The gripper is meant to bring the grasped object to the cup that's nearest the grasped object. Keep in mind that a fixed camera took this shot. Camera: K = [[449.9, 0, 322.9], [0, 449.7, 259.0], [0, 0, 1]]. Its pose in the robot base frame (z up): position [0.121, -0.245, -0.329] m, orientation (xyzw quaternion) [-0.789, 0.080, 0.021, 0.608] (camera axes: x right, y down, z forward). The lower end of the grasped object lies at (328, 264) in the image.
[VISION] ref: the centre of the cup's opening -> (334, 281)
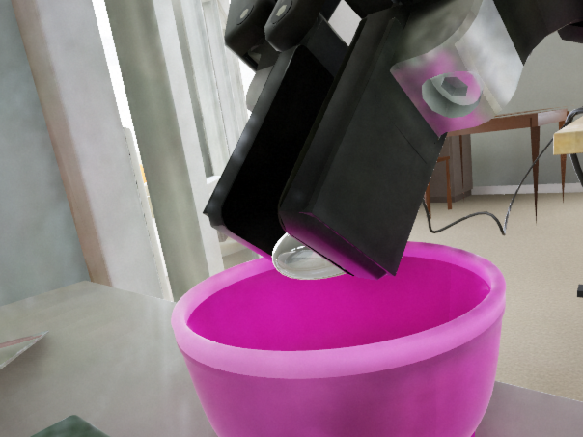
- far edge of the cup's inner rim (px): (329, 246)
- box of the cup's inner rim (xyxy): [184, 243, 492, 349]
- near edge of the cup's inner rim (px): (344, 347)
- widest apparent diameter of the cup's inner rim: 310 px
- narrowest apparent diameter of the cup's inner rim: 100 px
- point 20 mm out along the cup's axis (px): (320, 172)
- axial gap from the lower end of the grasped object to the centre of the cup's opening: 3 mm
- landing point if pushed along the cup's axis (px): (330, 281)
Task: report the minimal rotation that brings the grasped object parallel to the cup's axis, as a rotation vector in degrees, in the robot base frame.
[-2, 3, 0]
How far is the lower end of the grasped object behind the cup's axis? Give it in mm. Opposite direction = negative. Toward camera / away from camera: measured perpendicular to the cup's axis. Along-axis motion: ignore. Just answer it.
0
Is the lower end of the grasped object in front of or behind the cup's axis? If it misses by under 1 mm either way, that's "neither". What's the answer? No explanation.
neither
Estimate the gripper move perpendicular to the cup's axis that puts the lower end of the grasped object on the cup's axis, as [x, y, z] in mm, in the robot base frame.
[0.7, 0.1, 0.0]
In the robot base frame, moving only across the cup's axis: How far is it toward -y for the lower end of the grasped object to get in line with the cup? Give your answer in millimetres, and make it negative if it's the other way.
0
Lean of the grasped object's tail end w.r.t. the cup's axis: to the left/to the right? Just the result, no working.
left
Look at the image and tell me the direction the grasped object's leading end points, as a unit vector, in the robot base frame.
[0.06, 0.03, -1.00]
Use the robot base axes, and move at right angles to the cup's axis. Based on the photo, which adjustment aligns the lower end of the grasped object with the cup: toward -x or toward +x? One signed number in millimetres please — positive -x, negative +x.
-1
